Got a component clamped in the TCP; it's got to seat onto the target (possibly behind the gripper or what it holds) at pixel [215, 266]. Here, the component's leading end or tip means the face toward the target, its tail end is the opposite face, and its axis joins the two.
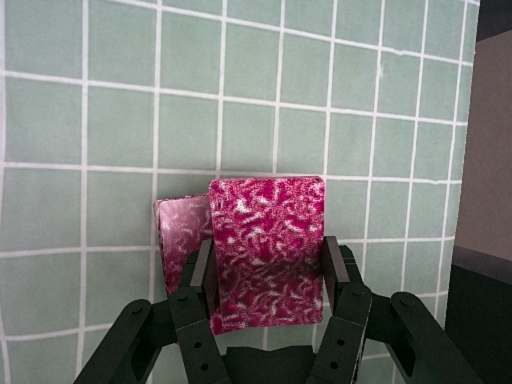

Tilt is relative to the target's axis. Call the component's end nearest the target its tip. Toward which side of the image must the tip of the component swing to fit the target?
Left
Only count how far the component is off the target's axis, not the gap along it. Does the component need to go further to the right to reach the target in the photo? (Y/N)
N
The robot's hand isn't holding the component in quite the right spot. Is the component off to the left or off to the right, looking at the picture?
It's off to the right.
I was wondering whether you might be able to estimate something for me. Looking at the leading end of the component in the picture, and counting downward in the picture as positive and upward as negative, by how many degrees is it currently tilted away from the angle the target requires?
-12°
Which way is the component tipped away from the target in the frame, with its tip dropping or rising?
rising
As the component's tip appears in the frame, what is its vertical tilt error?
Tip tilted up
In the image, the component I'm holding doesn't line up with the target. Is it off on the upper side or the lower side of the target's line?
upper
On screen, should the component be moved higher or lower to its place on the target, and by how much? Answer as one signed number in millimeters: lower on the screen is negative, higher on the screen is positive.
-14 mm
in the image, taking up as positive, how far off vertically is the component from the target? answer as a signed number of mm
+14 mm
